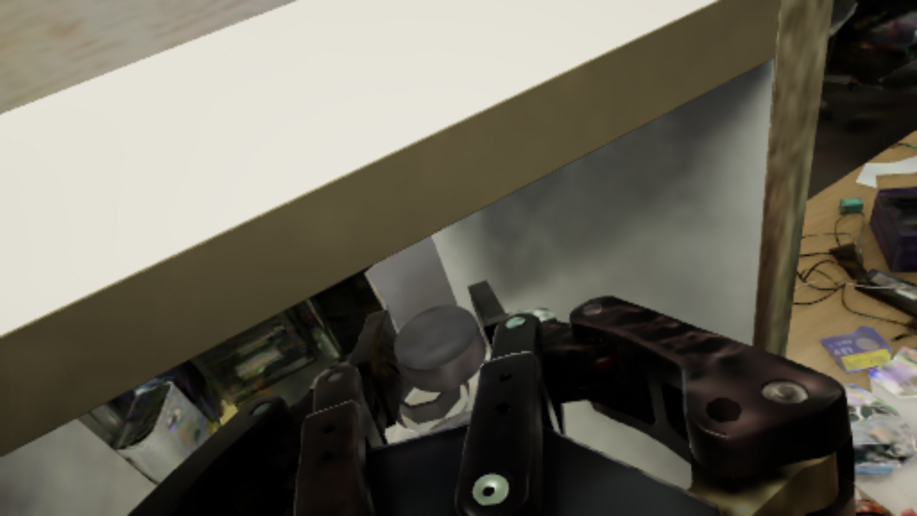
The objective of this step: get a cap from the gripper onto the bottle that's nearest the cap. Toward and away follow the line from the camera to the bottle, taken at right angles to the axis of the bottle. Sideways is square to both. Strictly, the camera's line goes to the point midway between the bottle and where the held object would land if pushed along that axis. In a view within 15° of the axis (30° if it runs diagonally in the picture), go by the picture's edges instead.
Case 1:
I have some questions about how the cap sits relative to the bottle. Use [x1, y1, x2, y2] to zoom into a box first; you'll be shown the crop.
[390, 270, 600, 480]
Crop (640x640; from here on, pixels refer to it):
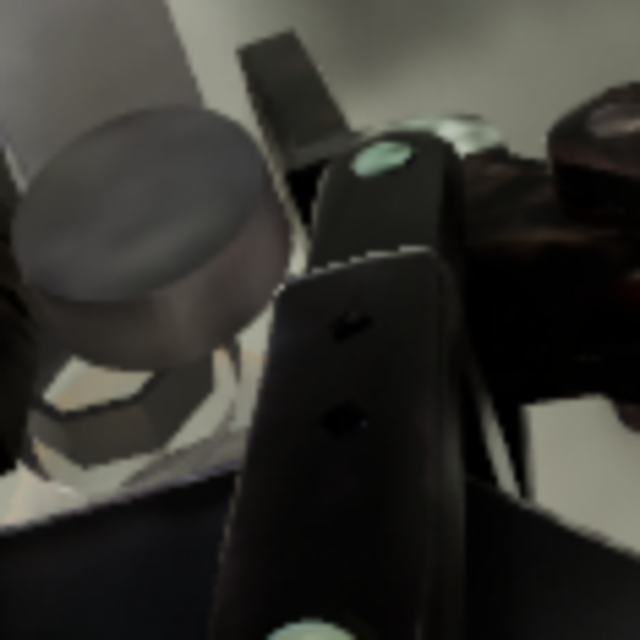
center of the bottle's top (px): (98, 334)
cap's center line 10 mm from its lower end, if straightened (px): (140, 202)
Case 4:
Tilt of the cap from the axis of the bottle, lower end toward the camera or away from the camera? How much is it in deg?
0°
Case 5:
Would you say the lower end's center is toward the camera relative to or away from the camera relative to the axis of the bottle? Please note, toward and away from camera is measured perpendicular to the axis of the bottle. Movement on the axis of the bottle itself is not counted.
away
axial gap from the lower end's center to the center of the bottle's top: 3.1 mm
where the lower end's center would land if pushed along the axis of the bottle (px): (176, 286)
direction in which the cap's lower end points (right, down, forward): [0.29, 0.78, 0.56]
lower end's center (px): (168, 267)
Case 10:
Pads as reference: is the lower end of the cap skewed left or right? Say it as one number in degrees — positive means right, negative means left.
2
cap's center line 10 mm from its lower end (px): (138, 202)
